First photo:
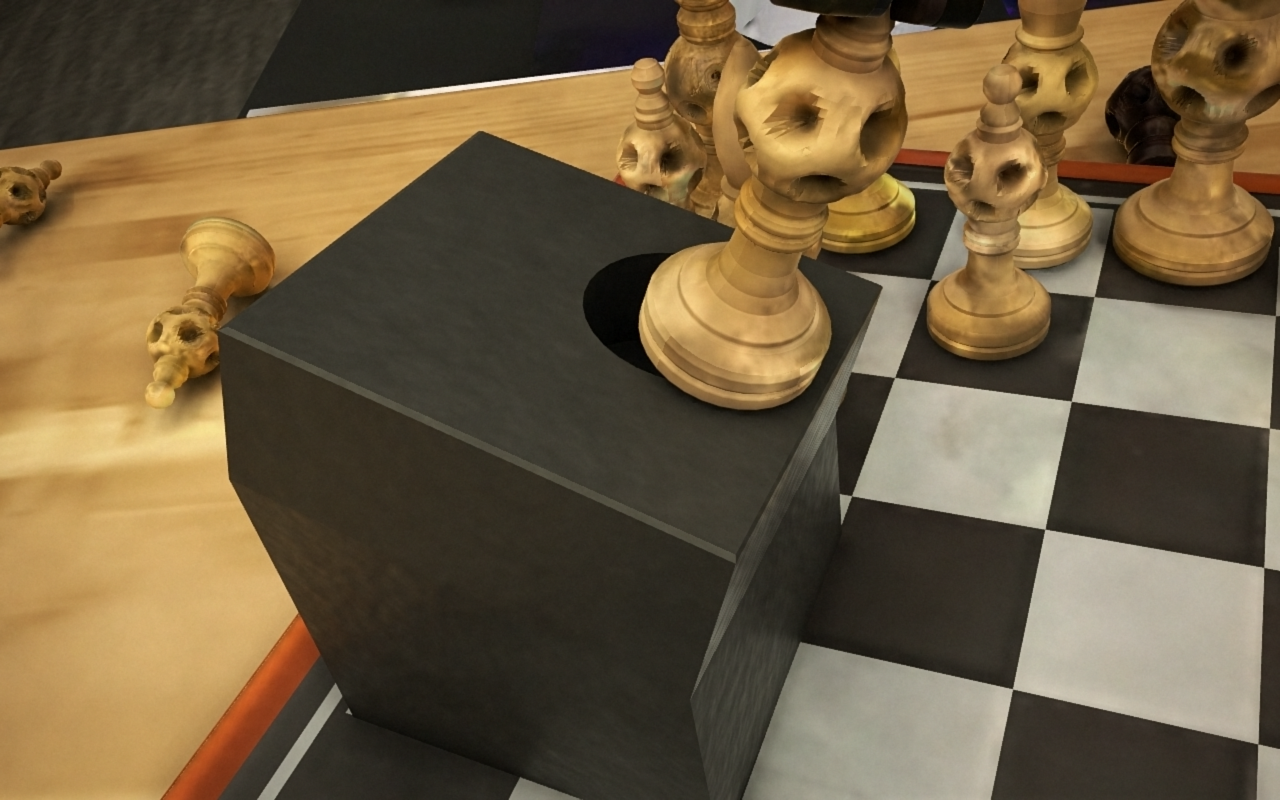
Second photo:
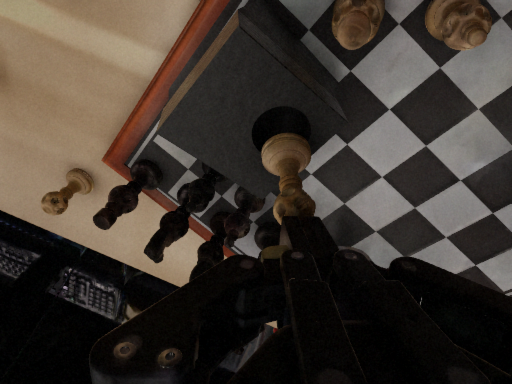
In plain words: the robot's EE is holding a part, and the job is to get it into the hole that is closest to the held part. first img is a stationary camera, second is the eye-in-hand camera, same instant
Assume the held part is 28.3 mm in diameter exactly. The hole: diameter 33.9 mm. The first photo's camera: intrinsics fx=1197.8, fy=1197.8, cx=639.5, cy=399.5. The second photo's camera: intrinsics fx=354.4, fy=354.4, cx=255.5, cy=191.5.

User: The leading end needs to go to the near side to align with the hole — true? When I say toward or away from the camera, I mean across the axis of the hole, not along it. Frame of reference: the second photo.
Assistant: yes
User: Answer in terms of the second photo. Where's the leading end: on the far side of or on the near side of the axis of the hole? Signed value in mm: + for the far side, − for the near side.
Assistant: 10.2
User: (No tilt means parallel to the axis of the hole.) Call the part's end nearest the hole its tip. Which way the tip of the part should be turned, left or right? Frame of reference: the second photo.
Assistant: It should be turned to the left.
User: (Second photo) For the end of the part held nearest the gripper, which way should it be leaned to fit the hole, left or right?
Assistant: right
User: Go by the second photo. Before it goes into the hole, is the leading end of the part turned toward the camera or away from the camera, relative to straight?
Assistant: toward
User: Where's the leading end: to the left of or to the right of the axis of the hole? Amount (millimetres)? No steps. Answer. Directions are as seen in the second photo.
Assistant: right, 0.3 mm
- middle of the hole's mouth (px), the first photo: (688, 314)
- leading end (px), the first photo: (728, 340)
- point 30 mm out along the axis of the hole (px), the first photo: (729, 148)
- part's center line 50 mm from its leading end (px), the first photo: (834, 65)
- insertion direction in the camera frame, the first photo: [-0.17, 0.74, 0.65]
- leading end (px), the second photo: (285, 150)
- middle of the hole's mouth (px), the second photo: (281, 133)
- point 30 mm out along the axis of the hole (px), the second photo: (287, 164)
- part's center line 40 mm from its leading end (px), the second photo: (293, 203)
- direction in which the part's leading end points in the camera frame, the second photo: [-0.04, -0.75, 0.66]
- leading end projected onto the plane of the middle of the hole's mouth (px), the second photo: (284, 148)
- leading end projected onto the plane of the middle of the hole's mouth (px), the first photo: (724, 354)
